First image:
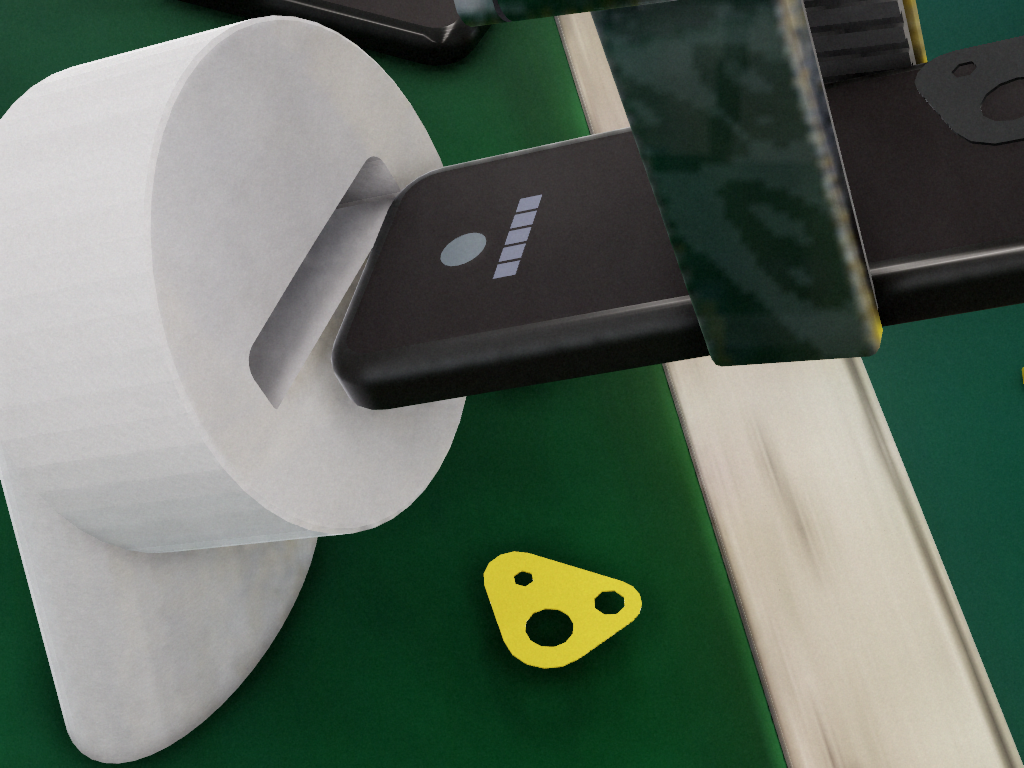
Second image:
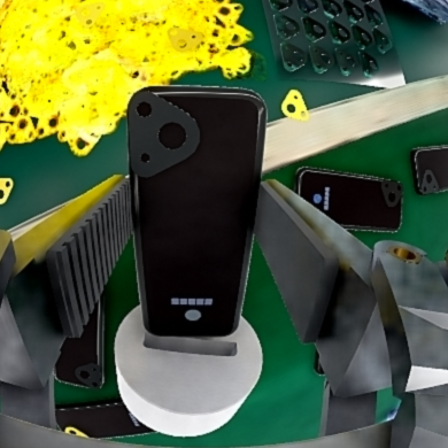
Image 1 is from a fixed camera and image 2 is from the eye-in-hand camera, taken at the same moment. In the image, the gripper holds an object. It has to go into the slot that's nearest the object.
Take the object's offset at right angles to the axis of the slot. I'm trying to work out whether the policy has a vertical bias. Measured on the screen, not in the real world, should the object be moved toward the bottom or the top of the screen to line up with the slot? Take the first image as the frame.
Top
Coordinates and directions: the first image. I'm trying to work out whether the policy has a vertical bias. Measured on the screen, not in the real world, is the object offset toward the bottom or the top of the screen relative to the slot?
Bottom
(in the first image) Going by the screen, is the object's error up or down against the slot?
The error is down on the screen.
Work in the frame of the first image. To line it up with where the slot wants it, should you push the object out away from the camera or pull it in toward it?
Pull in
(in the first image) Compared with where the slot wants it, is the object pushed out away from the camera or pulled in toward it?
Pushed out
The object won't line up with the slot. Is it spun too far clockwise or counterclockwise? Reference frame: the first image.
It's spun 2° too far counterclockwise.
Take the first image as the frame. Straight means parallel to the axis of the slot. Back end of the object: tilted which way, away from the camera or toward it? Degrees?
Away from the camera, 8°
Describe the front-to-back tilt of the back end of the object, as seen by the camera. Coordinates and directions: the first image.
Leaning away from the camera
